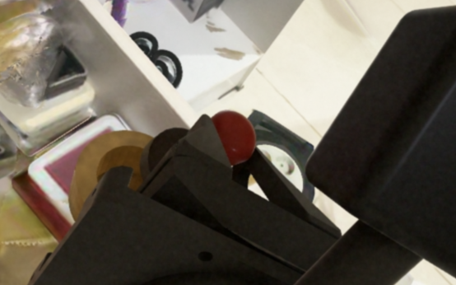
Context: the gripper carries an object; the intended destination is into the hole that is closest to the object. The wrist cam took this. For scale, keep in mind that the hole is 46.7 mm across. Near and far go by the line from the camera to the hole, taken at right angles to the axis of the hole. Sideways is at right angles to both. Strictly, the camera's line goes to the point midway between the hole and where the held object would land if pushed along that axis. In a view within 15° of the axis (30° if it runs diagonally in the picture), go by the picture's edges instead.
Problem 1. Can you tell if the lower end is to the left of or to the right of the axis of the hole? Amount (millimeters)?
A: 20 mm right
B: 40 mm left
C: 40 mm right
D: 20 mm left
A

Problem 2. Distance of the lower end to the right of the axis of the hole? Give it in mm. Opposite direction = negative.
20

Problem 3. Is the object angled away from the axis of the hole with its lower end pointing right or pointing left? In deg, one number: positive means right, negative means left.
-13

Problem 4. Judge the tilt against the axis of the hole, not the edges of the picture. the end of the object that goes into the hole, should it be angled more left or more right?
right

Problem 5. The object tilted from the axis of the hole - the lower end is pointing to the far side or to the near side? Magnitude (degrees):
far side, 6°

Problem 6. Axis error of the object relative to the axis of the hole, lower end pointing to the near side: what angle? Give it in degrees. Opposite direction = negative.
-6

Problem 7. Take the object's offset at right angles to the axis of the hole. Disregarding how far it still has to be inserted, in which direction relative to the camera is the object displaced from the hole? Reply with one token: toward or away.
toward

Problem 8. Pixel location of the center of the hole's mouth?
(132,175)

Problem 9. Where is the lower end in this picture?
(173,168)

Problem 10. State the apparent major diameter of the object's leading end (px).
73 px

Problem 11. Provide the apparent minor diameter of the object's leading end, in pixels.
64 px

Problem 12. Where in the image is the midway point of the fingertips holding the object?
(222,137)

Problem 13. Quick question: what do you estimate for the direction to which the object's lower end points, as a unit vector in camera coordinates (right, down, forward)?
[-0.58, 0.28, 0.77]

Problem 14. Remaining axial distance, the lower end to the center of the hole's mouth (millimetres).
40 mm

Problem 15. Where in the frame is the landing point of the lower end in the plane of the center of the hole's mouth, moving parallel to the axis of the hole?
(155,195)
